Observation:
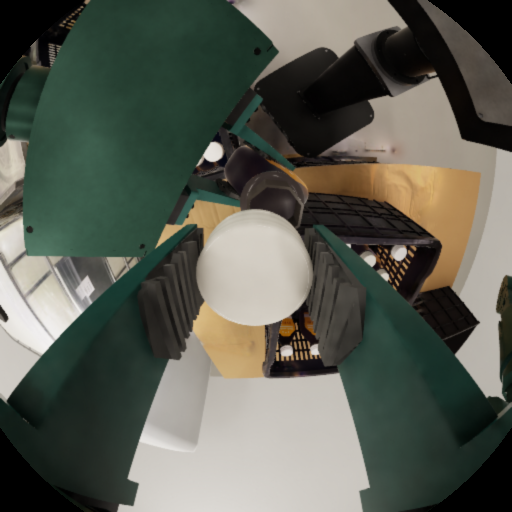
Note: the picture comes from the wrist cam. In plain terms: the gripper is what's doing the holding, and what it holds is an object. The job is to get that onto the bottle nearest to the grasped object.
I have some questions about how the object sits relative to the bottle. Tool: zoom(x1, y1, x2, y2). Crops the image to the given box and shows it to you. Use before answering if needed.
zoom(140, 110, 340, 310)
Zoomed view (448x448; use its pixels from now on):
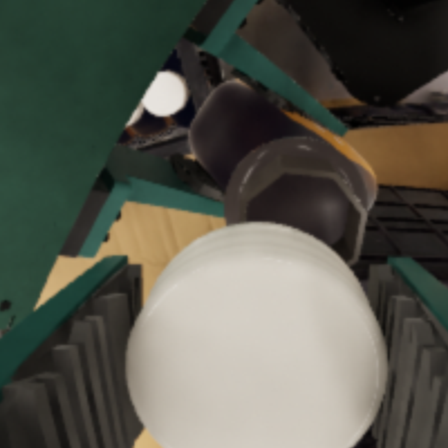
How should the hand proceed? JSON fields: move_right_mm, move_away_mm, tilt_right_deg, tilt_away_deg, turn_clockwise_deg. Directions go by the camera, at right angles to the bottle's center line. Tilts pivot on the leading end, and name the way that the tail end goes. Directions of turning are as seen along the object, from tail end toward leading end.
{"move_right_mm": 10.3, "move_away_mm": -4.1, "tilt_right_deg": -1, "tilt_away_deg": 7, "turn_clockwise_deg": 0}
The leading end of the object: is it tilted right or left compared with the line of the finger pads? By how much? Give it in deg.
1° left
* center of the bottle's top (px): (302, 230)
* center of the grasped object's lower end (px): (257, 329)
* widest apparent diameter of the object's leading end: 215 px
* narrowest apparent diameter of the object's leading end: 197 px
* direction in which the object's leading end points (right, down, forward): [0.00, -0.40, 0.92]
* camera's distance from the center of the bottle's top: 11.1 cm
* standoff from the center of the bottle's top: 36.1 mm
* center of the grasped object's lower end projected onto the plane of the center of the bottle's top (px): (259, 250)
